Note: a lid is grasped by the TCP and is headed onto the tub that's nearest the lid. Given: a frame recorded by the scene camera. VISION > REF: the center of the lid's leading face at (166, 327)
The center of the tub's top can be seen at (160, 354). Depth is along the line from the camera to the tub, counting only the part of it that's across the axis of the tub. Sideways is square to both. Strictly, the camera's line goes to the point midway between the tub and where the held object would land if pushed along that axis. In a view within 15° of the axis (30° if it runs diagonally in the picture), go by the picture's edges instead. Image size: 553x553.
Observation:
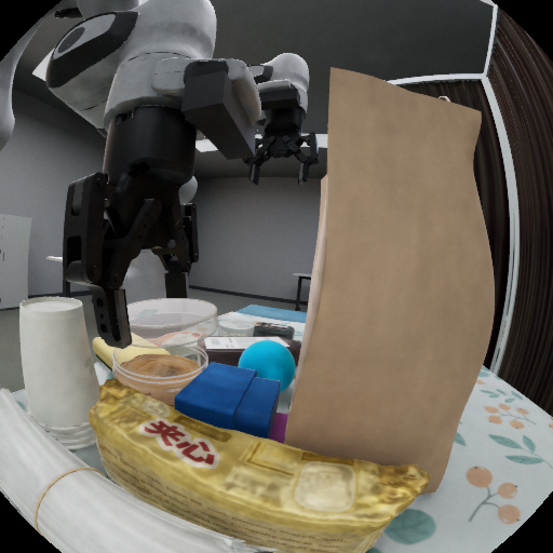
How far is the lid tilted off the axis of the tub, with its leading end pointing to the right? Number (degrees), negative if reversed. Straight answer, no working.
+6

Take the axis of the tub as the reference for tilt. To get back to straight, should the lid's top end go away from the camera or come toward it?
Away
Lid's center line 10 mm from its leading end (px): (164, 315)
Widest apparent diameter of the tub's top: 97 px
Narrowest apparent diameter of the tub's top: 39 px
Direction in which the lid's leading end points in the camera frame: [-0.01, 0.99, 0.12]
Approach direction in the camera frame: [-0.10, 0.99, 0.05]
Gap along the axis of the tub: 24.2 mm
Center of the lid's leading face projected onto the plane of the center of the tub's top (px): (166, 355)
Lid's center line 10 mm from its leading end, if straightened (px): (166, 314)
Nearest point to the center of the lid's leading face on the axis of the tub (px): (159, 326)
